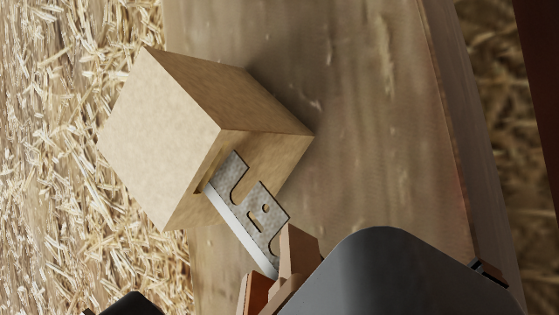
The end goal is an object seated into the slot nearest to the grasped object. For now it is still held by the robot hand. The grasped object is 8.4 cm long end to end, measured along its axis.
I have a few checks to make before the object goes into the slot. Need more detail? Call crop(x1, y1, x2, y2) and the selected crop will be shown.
crop(190, 110, 350, 270)
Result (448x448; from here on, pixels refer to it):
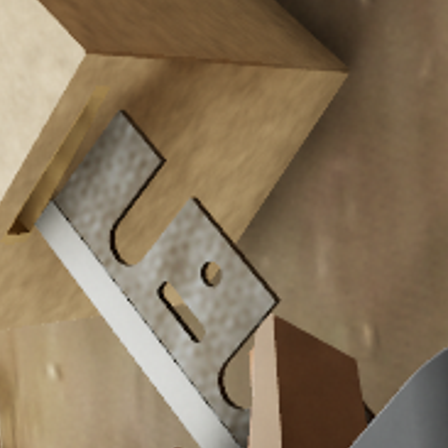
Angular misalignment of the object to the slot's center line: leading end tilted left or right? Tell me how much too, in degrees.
Right, 3.3°
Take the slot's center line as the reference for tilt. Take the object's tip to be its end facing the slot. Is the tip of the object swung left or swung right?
It's swung right.
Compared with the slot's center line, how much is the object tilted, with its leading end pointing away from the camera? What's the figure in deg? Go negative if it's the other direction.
-4.3
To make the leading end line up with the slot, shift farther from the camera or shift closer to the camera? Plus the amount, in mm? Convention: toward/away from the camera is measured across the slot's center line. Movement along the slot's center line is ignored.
Closer, 2.5 mm
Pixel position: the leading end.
(79, 168)
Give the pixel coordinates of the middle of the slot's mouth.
(57, 167)
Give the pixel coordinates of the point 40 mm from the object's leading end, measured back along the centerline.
(235, 368)
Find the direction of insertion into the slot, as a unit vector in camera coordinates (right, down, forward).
[-0.62, -0.63, 0.47]
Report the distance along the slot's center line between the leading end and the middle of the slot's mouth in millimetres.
1.2 mm
